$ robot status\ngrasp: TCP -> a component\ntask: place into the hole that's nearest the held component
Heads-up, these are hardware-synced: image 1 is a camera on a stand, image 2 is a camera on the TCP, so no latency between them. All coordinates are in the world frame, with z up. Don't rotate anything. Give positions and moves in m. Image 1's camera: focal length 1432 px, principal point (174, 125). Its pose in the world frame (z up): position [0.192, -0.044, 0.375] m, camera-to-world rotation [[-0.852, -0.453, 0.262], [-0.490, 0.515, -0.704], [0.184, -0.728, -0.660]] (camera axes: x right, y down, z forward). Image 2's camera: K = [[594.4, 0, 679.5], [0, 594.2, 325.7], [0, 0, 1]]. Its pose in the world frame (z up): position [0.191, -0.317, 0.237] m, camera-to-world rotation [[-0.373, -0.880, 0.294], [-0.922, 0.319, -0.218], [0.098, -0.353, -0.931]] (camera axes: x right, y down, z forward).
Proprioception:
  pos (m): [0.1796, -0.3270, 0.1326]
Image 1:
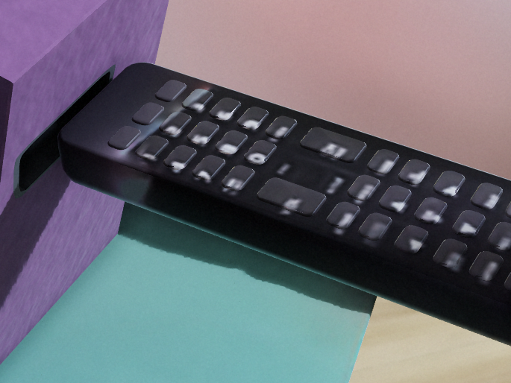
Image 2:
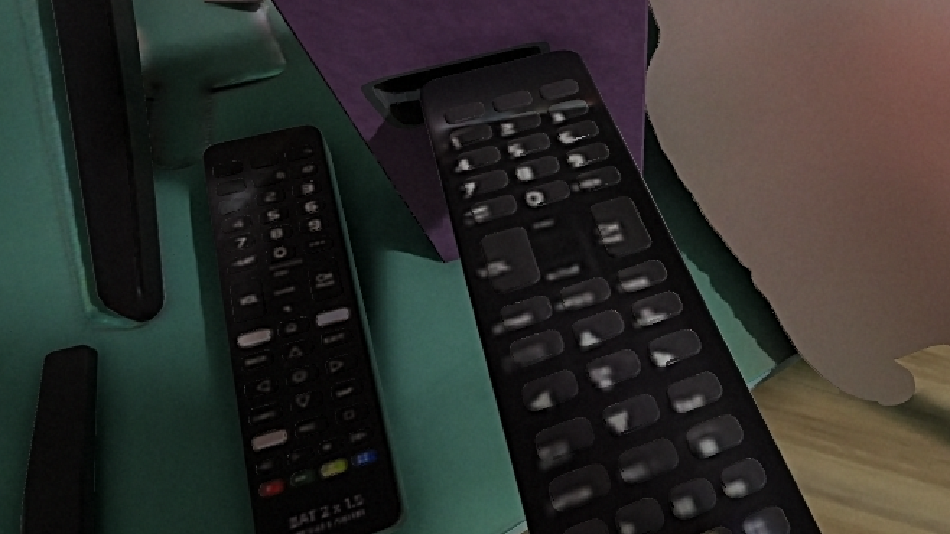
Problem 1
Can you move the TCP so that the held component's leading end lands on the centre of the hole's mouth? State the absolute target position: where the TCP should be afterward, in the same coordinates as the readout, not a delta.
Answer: [0.1834, -0.3163, 0.1315]
